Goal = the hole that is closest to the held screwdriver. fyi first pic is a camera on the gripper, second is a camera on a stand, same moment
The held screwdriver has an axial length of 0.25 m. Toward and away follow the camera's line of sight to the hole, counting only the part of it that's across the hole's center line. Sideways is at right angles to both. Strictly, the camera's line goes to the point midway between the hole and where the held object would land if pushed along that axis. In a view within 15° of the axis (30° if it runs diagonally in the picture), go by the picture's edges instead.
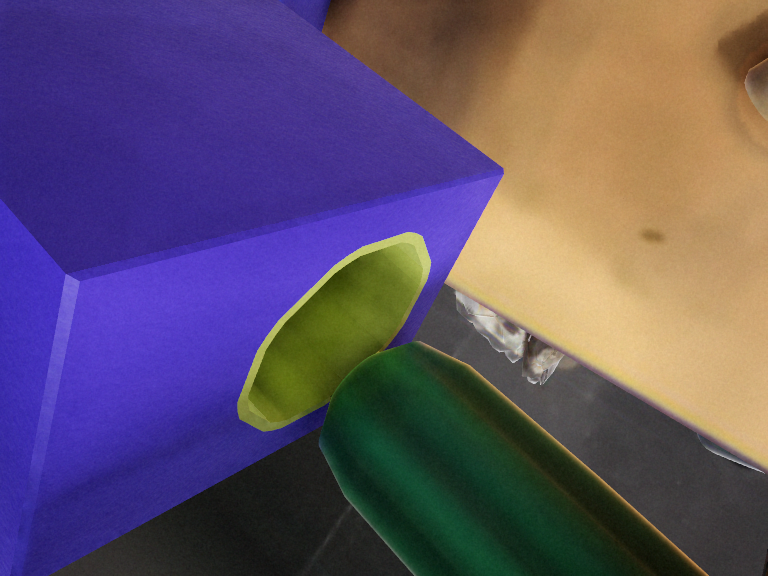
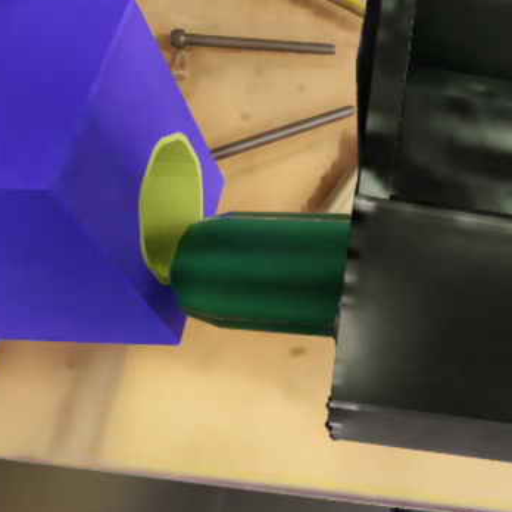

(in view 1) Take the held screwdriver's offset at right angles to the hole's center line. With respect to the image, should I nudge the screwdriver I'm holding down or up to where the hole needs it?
up
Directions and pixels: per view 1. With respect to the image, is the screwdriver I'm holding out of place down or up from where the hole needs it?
down
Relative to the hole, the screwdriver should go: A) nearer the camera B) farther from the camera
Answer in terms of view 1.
A
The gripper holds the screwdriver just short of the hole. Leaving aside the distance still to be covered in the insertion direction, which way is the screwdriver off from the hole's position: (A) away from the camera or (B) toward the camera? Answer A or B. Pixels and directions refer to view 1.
A
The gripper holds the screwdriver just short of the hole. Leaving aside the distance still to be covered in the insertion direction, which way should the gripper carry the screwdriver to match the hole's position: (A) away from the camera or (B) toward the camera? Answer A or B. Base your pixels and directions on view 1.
B
